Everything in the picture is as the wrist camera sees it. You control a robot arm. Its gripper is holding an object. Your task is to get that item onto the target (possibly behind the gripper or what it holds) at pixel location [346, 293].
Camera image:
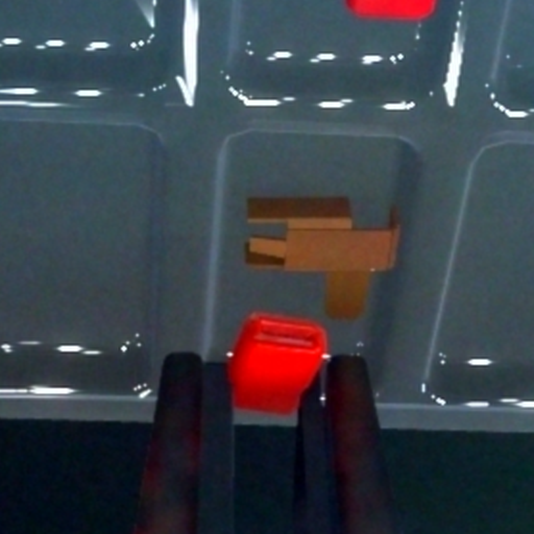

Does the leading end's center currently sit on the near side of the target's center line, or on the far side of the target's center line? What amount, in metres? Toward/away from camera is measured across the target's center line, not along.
0.0030 m to the near side
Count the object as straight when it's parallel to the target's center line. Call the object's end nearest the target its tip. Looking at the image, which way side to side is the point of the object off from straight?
Right
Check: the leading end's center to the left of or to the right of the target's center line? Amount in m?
0.0082 m left
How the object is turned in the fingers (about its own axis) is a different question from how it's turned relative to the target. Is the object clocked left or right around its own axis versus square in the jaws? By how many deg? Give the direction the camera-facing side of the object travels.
13 degrees right
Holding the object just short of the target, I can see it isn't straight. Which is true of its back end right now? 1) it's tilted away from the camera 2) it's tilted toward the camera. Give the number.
1
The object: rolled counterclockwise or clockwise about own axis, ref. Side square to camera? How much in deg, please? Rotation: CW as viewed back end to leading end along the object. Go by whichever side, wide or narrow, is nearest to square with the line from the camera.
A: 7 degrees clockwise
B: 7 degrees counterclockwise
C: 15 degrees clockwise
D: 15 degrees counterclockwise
C
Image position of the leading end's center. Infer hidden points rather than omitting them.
[271, 347]
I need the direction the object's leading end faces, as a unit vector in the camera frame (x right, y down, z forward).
[0.00, -0.74, 0.67]
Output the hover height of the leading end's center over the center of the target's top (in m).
0.0102
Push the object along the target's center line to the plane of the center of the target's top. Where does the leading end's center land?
[266, 280]
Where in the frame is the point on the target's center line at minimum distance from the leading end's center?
[355, 360]
